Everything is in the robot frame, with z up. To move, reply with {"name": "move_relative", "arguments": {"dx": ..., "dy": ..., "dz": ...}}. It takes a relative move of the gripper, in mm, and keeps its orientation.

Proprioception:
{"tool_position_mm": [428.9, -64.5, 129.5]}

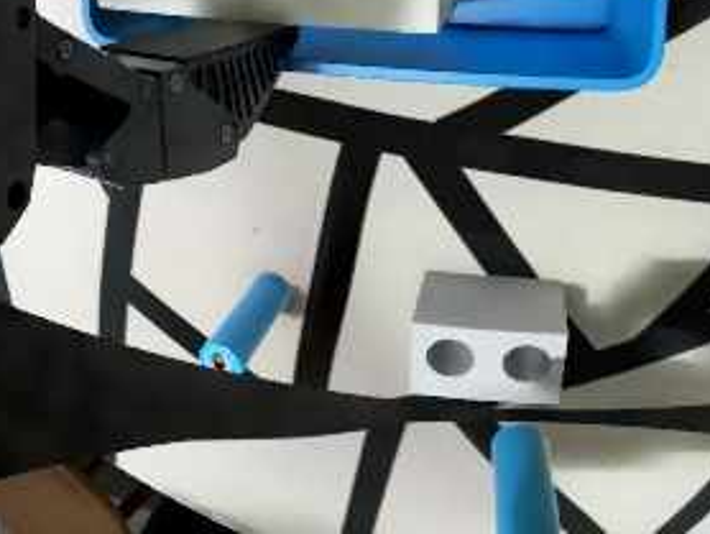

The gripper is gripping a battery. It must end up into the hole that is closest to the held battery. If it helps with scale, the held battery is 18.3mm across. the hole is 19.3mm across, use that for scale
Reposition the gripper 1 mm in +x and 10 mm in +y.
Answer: {"name": "move_relative", "arguments": {"dx": 1.0, "dy": 10.0, "dz": 0.0}}
